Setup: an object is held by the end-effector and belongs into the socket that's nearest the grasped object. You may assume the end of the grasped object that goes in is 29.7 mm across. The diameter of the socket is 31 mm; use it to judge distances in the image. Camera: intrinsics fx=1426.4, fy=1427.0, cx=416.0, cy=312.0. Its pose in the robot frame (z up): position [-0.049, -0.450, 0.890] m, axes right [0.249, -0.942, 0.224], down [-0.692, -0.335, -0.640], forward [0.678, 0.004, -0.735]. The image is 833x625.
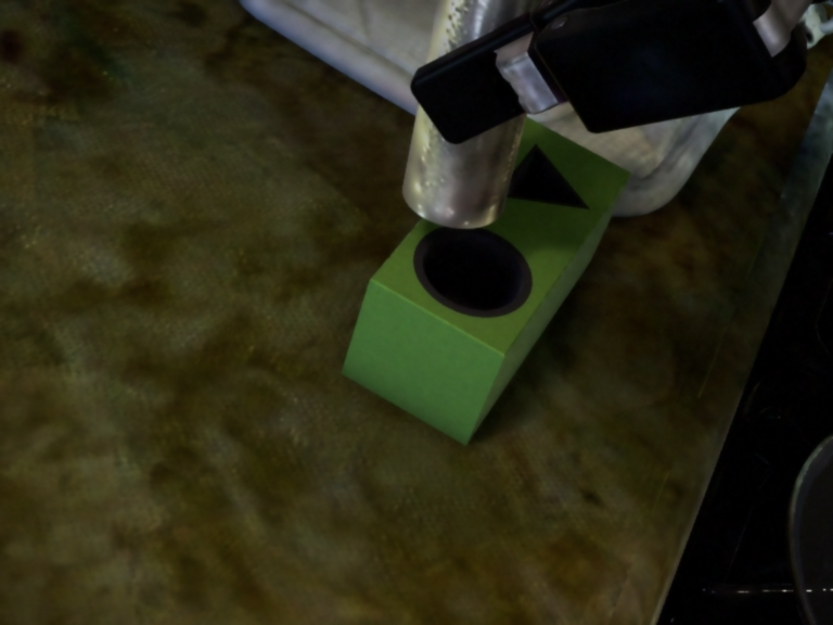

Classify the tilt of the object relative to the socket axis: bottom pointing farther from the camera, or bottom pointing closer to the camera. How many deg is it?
8° closer
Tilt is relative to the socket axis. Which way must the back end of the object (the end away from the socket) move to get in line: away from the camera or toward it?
Toward it
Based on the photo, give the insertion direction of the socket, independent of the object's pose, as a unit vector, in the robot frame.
[0.00, 0.00, -1.00]
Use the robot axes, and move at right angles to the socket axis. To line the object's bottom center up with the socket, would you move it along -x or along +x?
-x
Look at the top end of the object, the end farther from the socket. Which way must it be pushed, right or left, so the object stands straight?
Right
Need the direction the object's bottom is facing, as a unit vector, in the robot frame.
[-0.14, -0.10, -0.99]
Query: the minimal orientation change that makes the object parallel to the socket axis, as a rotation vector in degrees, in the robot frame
[6, -8, 0]
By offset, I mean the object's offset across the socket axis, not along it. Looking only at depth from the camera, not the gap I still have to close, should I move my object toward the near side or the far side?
Toward the near side.
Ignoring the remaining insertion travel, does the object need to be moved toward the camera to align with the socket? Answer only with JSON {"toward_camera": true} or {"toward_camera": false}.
{"toward_camera": true}
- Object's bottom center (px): (452,198)
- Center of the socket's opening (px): (473,270)
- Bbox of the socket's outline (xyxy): [422, 231, 523, 309]
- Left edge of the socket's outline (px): (424,252)
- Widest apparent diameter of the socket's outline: 104 px
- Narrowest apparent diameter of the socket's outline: 73 px
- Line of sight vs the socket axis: 45°
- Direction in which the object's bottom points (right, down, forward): [-0.16, 0.76, 0.63]
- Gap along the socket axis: 23.0 mm
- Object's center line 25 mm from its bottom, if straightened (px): (475,135)
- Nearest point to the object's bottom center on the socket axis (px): (493,216)
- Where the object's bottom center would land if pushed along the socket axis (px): (434,252)
